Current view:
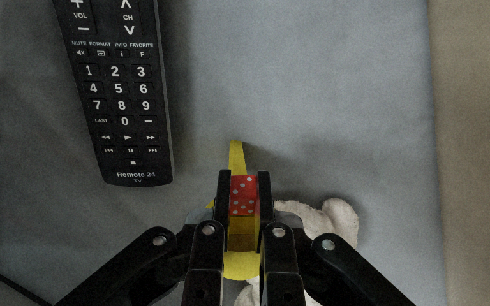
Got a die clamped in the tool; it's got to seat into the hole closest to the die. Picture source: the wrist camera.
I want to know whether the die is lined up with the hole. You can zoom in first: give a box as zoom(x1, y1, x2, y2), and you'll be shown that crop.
zoom(190, 170, 290, 270)
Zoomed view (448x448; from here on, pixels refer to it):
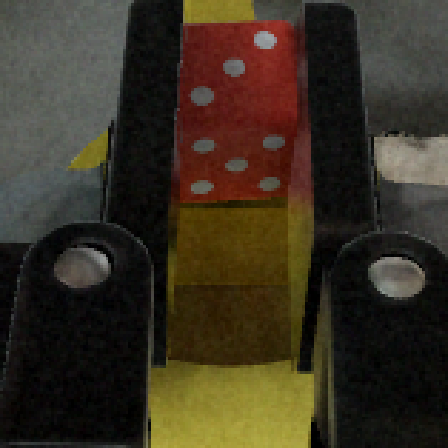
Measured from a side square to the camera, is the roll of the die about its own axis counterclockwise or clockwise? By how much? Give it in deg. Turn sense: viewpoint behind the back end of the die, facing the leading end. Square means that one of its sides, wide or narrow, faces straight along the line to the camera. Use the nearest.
8° counterclockwise
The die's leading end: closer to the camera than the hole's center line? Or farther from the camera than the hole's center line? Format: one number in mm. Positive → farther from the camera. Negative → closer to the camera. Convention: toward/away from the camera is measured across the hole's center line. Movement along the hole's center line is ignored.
+2
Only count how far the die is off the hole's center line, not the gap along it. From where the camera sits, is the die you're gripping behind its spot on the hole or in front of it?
Behind
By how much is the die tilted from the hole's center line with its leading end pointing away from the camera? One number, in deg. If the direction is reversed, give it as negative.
+8
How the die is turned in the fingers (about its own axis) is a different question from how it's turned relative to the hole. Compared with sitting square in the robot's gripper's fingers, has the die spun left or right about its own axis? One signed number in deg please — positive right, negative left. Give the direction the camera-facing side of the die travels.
+6
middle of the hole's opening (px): (226, 218)
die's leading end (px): (228, 151)
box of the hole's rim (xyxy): [143, 158, 316, 286]
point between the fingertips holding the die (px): (239, 62)
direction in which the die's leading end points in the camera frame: [-0.05, 0.72, 0.69]
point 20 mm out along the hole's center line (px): (233, 100)
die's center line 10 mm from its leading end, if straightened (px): (232, 90)
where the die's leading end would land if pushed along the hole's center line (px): (225, 204)
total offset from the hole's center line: 2 mm
